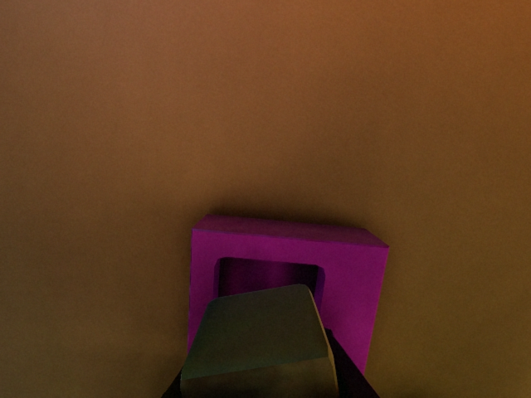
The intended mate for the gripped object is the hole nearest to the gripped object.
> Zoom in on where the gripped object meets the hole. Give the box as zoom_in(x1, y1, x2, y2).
zoom_in(150, 178, 370, 398)
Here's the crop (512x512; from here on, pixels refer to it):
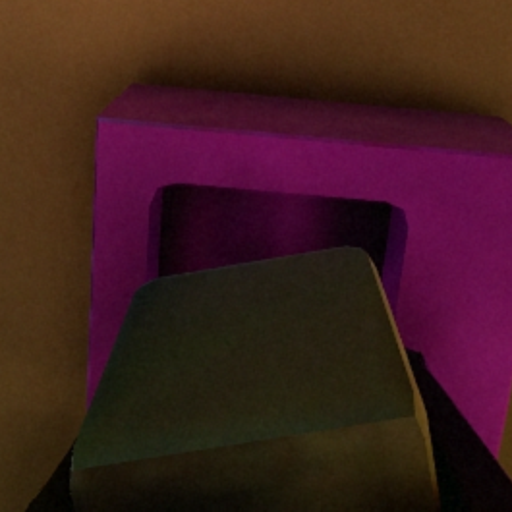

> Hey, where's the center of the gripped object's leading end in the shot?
(271, 356)

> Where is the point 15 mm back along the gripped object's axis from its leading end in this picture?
(271, 433)

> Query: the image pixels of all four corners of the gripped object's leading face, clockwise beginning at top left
(139, 276), (363, 238), (395, 432), (186, 465)

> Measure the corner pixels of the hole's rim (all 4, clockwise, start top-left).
(150, 180), (412, 204), (378, 427), (138, 405)

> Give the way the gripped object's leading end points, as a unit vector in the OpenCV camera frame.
[0.00, -0.17, 0.98]

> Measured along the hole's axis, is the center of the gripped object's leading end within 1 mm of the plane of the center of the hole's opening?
no

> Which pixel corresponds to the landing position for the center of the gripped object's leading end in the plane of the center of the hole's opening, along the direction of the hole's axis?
(271, 342)

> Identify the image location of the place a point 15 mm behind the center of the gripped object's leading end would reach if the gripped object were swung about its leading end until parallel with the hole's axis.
(270, 433)

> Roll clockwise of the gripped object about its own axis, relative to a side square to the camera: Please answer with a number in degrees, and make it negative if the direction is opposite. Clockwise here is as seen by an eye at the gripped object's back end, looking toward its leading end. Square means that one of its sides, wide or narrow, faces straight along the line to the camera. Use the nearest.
-9.9

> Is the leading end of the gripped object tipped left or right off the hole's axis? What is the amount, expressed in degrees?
0.7° left

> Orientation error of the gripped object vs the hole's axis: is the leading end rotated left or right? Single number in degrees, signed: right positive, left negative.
-0.7

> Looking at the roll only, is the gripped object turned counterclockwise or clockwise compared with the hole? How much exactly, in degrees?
15.6° counterclockwise

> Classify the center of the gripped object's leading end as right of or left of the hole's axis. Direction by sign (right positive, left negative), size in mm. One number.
0.3

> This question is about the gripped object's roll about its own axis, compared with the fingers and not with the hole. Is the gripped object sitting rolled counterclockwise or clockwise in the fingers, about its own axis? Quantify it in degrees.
9.4° counterclockwise

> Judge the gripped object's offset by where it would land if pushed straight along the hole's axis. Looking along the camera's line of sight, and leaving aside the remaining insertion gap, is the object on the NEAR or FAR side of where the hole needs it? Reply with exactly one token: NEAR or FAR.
FAR

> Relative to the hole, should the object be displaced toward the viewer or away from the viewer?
Toward the viewer
